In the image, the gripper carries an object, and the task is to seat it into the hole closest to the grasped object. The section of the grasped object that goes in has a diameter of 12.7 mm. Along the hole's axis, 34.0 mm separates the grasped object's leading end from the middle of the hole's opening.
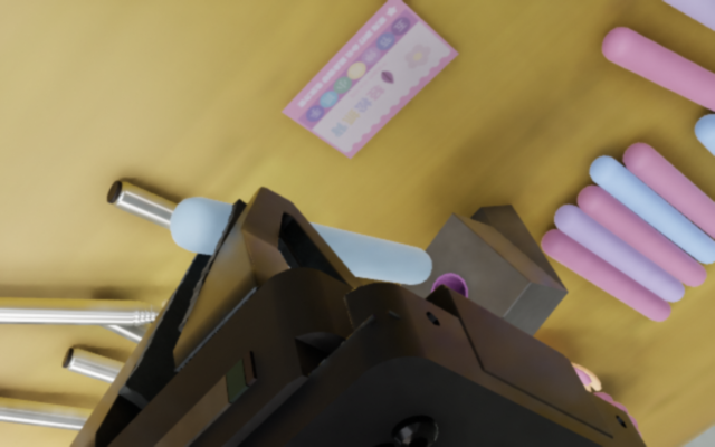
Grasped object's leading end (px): [418, 266]
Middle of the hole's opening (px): [449, 294]
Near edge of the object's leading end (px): [433, 269]
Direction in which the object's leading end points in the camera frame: [0.56, 0.14, 0.82]
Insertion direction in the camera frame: [0.60, 0.17, 0.78]
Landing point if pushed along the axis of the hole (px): [466, 278]
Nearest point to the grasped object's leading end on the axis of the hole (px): [399, 284]
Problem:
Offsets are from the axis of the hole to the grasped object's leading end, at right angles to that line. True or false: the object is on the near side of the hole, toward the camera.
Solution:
True
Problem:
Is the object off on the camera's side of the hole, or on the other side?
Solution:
the camera's side
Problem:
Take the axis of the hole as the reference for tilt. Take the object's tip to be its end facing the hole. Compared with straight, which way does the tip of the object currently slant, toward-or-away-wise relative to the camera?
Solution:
Away from the camera
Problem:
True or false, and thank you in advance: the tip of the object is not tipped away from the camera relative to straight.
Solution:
False
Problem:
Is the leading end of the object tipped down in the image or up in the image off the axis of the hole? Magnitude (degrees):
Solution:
1° up
